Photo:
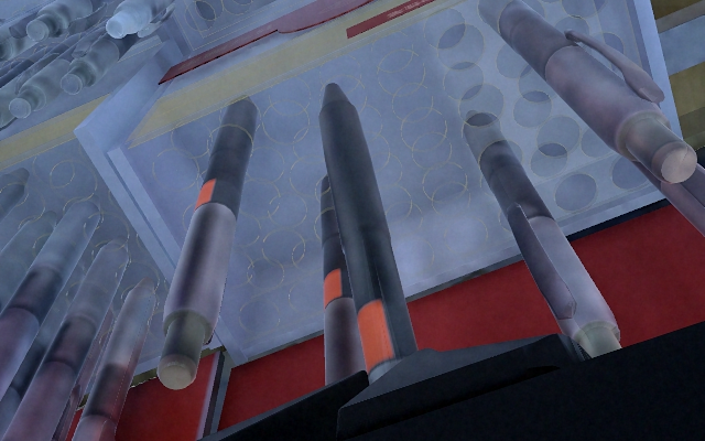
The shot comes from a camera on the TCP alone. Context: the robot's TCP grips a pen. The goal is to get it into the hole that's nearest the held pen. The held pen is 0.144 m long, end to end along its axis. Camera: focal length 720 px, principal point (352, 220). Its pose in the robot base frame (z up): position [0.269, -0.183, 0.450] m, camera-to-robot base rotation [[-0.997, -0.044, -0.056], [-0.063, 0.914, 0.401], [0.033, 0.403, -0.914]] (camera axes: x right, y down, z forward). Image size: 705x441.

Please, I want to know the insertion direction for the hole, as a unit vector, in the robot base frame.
[0.00, 0.00, -1.00]
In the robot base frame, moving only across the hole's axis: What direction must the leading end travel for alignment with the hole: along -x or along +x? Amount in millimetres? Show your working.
Move right ≈ 3.1 mm, along [-1.00, -0.06, 0.00]
Move down in the image ≈ 4.2 mm, along [-0.06, 1.00, 0.00]
x: 3.1 × -1.0 + 4.2 × -0.06 = -3.4 mm
Answer: -x, 3.4 mm
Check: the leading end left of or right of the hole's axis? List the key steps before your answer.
Leading end at (331, 86), hole at (342, 98)
Gap along the axis ≈ 3.7 mm
Pushed straight in, it lands at (331, 83)
Its miss has a component of 11.3 px left
Scale that way ≈ 3.67 px/mm
Offset = 11.3 / 3.67 = 3.1 mm
Answer: Left
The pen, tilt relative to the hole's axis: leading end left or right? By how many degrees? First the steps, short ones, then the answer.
Leading end at (331, 86)
50 mm back along its center line: (360, 218)
If it were straight, that would be at (333, 144)
The difference has a component of 27.7 px right
At about 4.75 px/mm, that's 27.7 / 4.75 = 5.8 mm
Its back end leans asin(5.8 / 50) = 7° that way, so its leading end points left
Answer: Left, 7°
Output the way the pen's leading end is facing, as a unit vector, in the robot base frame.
[0.14, -0.35, -0.92]
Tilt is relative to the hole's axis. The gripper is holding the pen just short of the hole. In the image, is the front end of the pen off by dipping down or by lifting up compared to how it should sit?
up
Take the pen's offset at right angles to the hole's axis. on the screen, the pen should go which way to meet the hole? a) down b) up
a
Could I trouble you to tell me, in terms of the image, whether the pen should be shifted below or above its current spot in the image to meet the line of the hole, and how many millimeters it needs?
Below, 4.2 mm
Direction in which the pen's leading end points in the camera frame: [-0.15, -0.70, 0.70]
